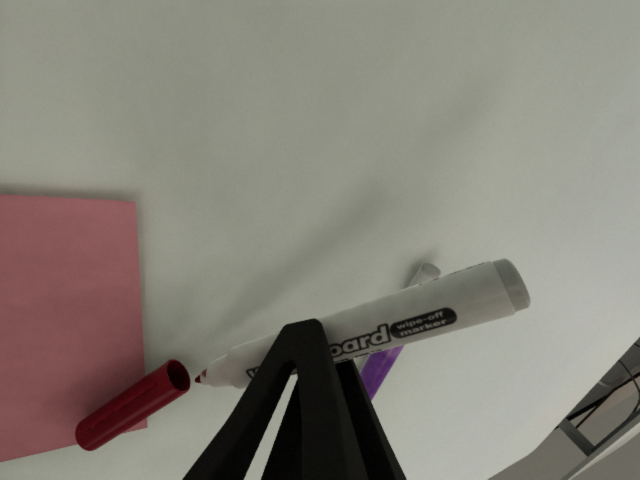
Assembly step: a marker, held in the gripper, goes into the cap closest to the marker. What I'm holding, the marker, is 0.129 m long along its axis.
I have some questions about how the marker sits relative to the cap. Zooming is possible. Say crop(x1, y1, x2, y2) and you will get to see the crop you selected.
crop(150, 310, 270, 430)
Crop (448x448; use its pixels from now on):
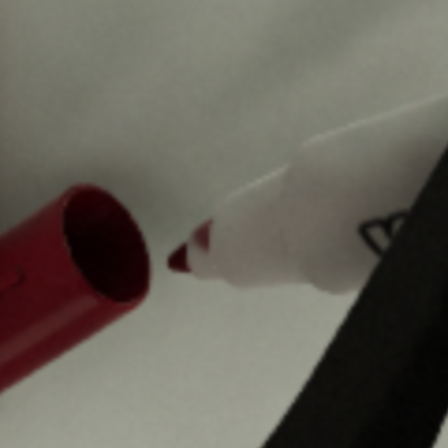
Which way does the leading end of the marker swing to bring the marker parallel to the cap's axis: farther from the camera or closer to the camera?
closer
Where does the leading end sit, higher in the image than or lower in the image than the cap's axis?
lower
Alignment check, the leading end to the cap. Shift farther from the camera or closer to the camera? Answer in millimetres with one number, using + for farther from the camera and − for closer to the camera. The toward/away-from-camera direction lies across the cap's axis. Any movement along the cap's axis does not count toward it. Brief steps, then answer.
Leading end at (167, 263), cap at (107, 244)
Gap along the axis ≈ 3.9 mm
Pushed straight in, it lands at (138, 283)
Its miss has a component of 8.9 px farther from the camera
Scale that way ≈ 4.98 px/mm
Offset = 8.9 / 4.98 = 1.8 mm
=> -1.8
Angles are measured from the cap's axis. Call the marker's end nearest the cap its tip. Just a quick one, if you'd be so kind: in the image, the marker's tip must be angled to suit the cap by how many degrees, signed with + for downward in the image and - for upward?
+12°
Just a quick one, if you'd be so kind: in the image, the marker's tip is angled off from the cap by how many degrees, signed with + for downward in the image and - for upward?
-12°
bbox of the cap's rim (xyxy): [64, 189, 147, 301]
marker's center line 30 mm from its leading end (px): (369, 202)
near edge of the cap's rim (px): (76, 263)
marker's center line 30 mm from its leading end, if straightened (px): (388, 118)
